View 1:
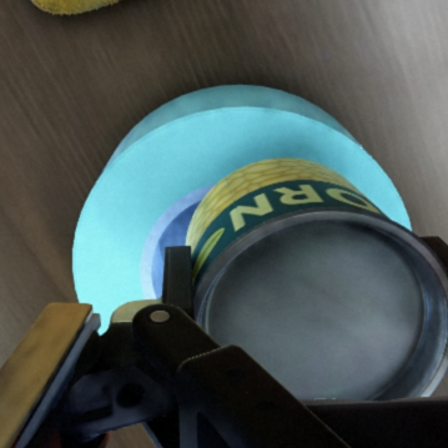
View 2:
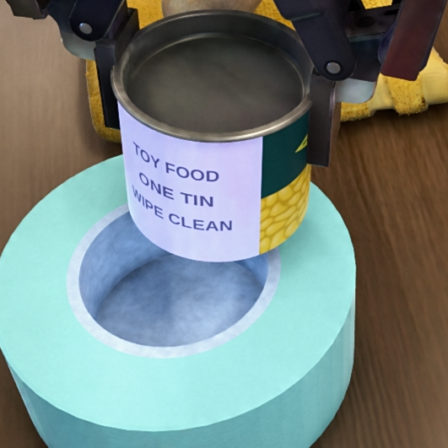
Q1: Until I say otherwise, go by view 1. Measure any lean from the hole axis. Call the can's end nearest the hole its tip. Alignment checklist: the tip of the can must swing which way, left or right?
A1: right

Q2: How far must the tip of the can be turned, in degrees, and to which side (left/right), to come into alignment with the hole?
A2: 4 degrees, right

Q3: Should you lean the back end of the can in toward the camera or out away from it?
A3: away

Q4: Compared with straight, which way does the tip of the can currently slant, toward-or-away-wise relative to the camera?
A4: Away from the camera

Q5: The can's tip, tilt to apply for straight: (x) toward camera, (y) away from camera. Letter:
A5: x

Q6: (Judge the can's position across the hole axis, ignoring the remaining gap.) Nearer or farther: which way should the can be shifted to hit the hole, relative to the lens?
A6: Farther

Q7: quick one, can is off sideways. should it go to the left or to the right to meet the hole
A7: to the left
